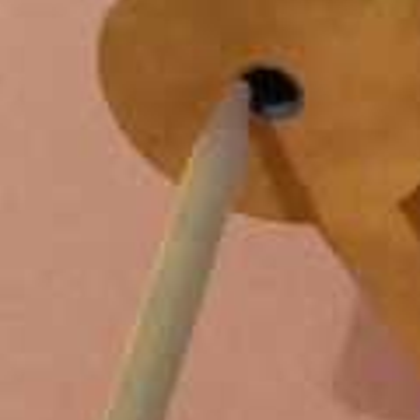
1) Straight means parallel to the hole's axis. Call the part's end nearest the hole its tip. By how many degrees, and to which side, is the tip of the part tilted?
2° to the left

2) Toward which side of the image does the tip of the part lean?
Left

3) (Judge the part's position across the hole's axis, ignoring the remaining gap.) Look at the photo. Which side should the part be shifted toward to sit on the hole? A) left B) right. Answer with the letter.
B

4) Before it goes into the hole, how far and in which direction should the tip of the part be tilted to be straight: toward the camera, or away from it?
3° away from the camera

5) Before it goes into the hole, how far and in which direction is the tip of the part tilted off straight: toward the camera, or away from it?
3° toward the camera
